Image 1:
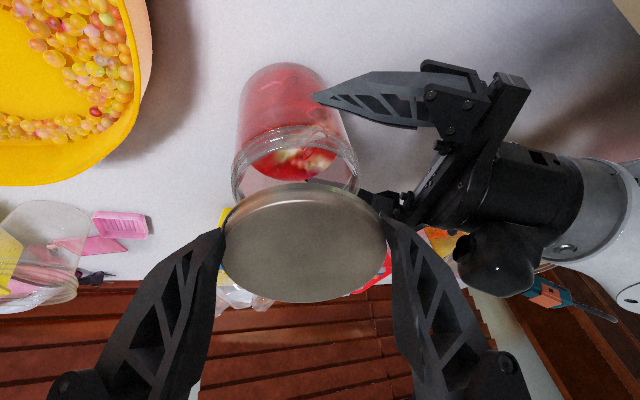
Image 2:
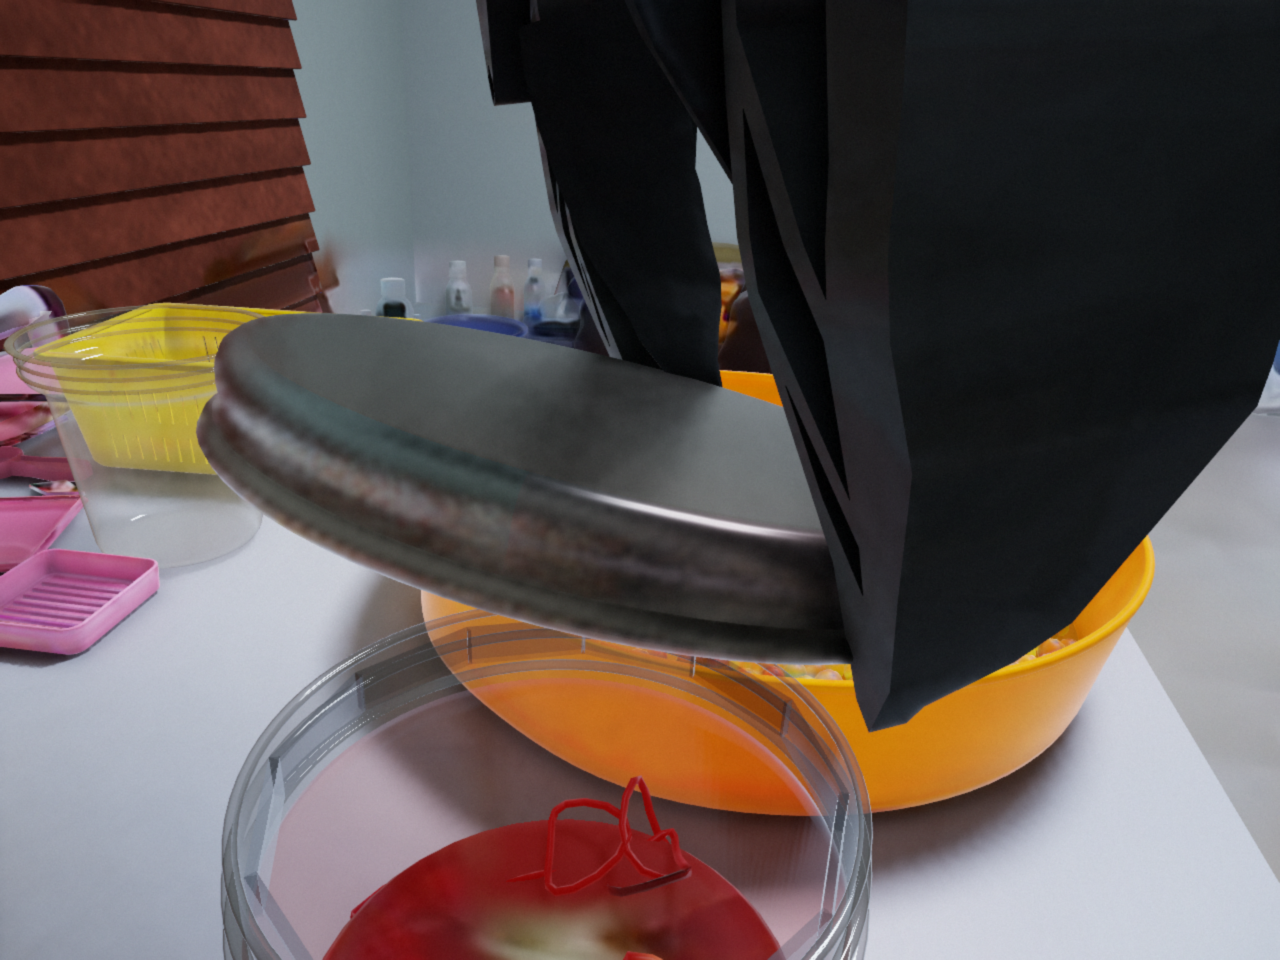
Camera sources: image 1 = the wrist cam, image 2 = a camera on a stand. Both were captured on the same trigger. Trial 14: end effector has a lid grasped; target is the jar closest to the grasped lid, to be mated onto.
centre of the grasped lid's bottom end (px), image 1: (304, 247)
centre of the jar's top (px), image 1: (299, 194)
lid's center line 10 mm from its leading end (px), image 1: (303, 262)
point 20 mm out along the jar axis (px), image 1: (302, 220)
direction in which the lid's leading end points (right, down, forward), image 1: [-0.05, -0.64, 0.77]
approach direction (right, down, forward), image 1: [-0.16, -0.79, 0.59]
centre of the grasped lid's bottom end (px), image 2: (599, 485)
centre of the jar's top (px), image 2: (558, 762)
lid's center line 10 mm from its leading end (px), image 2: (619, 403)
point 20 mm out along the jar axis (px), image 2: (559, 636)
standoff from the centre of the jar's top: 40 mm
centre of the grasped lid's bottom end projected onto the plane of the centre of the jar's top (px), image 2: (590, 751)
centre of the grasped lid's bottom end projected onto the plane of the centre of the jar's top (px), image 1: (296, 190)

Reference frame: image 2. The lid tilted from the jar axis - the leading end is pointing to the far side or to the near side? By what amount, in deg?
near side, 9 deg

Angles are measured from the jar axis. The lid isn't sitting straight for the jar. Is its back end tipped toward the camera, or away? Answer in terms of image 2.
Away

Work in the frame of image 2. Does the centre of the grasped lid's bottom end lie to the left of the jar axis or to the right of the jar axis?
right

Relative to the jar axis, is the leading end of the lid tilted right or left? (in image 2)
left

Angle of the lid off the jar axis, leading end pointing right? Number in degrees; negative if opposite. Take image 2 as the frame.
-12

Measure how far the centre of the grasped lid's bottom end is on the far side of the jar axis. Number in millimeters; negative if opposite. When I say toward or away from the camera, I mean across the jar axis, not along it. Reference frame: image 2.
2

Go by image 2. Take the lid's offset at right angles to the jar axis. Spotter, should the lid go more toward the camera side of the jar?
Yes

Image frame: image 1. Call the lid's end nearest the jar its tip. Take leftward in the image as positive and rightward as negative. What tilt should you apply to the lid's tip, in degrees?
6°

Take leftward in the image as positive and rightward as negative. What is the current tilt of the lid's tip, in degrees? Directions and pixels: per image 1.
-6°
